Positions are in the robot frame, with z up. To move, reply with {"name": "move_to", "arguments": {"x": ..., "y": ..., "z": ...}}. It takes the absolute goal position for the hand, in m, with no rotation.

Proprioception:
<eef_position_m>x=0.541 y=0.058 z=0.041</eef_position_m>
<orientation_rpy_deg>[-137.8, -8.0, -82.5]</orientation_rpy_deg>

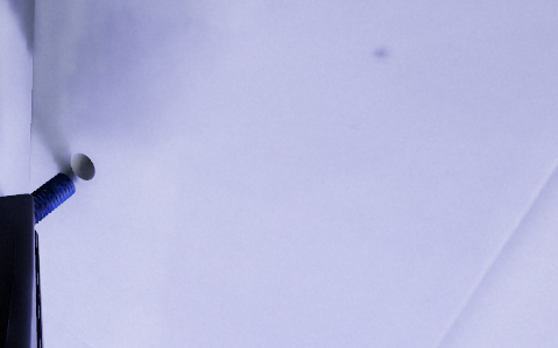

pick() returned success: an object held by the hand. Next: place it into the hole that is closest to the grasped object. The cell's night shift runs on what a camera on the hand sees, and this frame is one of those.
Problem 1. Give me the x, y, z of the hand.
x=0.541 y=0.058 z=0.041

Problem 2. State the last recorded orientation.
[-137.8, -8.0, -82.5]

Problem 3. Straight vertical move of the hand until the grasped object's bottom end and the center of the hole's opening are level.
{"name": "move_to", "arguments": {"x": 0.541, "y": 0.058, "z": 0.038}}

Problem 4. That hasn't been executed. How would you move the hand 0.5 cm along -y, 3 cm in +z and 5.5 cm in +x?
{"name": "move_to", "arguments": {"x": 0.596, "y": 0.053, "z": 0.071}}
